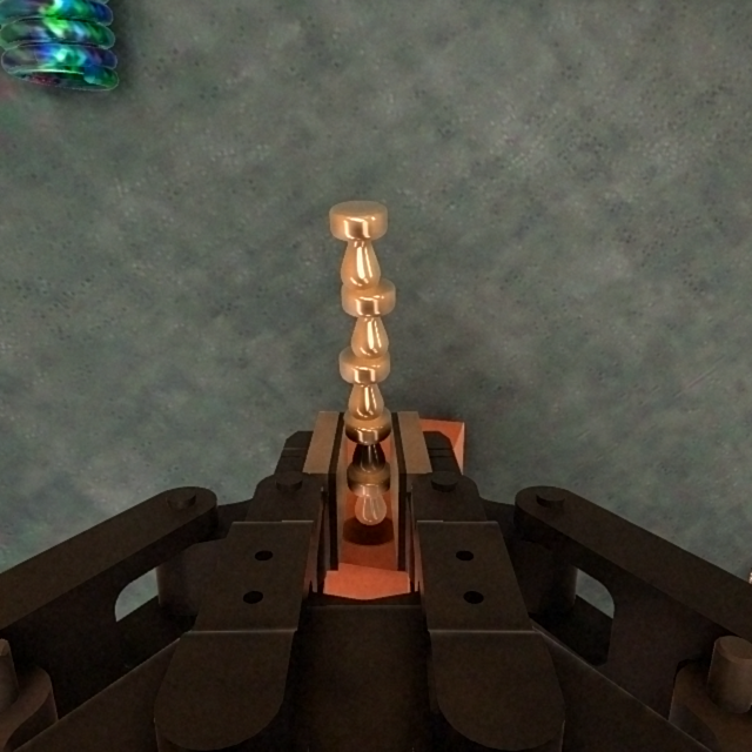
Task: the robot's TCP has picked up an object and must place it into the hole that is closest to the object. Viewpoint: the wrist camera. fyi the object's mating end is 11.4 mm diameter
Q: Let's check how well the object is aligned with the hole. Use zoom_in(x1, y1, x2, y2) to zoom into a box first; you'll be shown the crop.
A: zoom_in(280, 390, 510, 620)
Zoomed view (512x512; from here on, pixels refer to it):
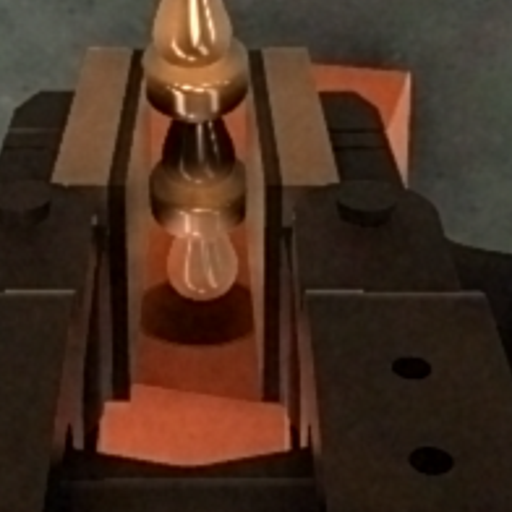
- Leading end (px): (202, 282)
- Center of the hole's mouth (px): (199, 310)
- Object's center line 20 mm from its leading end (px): (198, 150)
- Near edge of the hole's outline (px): (200, 345)
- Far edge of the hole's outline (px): (199, 278)
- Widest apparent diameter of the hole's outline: 127 px
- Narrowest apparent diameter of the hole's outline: 67 px
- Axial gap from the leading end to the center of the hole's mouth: 6 mm
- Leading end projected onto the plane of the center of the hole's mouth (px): (203, 326)
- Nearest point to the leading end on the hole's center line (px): (199, 267)
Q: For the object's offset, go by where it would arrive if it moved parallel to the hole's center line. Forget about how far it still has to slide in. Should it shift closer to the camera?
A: No
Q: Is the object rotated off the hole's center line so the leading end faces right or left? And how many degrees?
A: Right, 1 degree
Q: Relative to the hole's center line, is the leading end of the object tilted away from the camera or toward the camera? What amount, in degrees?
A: Away, 14 degrees
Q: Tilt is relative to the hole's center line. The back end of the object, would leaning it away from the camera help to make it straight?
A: Yes
